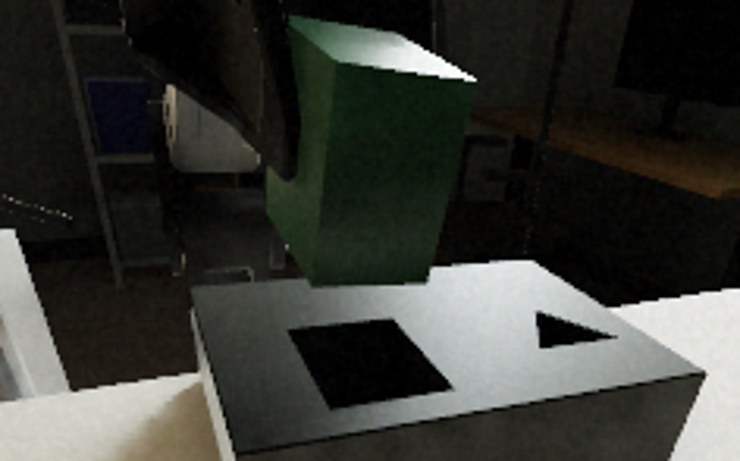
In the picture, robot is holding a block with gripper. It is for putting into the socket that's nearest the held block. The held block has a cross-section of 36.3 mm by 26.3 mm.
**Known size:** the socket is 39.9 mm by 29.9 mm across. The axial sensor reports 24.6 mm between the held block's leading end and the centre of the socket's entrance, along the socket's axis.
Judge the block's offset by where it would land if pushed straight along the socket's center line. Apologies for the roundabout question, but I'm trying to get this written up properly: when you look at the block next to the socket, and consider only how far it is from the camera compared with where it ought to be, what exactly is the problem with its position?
It's too far from the camera
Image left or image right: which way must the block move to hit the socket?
Image right
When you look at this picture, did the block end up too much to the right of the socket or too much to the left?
left
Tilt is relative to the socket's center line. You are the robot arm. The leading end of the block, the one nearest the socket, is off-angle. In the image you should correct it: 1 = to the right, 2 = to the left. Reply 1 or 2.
1
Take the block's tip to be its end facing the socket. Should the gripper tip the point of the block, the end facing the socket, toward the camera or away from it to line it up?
Toward the camera
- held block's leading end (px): (342, 246)
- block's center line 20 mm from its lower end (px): (355, 153)
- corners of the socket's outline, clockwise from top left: (286, 329), (392, 317), (456, 389), (329, 410)
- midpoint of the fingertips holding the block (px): (366, 155)
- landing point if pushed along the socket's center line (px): (341, 343)
